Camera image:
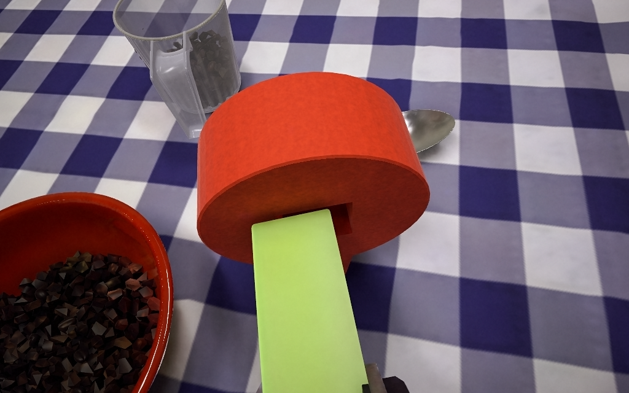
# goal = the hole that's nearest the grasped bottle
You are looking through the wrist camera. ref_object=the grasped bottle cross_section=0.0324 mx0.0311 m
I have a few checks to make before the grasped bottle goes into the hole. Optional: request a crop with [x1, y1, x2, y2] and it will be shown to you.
[170, 140, 420, 390]
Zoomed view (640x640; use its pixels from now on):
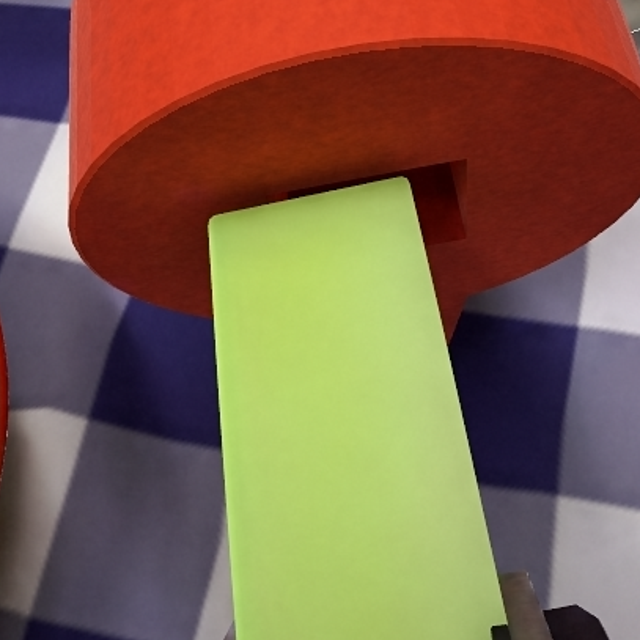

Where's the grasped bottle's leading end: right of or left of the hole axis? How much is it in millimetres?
left, 9.2 mm

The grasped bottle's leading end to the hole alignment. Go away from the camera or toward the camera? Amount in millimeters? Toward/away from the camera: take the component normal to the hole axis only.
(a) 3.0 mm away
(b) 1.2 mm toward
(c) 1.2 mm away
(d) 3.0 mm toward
a

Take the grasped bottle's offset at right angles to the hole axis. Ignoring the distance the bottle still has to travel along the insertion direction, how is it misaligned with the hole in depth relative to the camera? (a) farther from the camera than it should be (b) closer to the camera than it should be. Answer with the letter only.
b

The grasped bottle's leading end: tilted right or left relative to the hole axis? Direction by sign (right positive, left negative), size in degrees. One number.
-1

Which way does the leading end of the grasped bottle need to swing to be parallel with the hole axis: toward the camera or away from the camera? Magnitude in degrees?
toward, 5°

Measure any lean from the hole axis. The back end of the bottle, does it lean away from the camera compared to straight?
No
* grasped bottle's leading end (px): (322, 235)
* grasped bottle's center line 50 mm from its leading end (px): (369, 543)
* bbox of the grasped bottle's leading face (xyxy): [210, 169, 418, 291]
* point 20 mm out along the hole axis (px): (392, 327)
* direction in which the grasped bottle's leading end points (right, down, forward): [-0.16, -0.80, 0.58]
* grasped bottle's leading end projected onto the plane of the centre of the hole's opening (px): (320, 219)
